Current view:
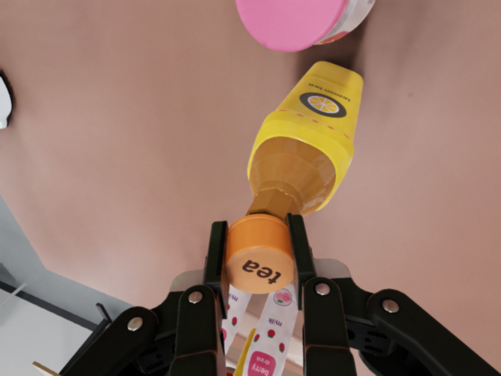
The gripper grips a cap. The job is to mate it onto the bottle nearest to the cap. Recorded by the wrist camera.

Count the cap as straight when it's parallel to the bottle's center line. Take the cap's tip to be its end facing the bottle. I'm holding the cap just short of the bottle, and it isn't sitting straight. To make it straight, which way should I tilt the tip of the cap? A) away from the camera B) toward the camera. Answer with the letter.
B

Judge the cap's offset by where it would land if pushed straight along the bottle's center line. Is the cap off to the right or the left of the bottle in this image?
The left

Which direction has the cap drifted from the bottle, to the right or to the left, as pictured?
It has drifted to the left.

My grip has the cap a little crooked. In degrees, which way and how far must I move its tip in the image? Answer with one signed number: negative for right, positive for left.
-20°

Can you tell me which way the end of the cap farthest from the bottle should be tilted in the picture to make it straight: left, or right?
Left

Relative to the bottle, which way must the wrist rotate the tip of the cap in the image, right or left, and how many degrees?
Right, 20 degrees
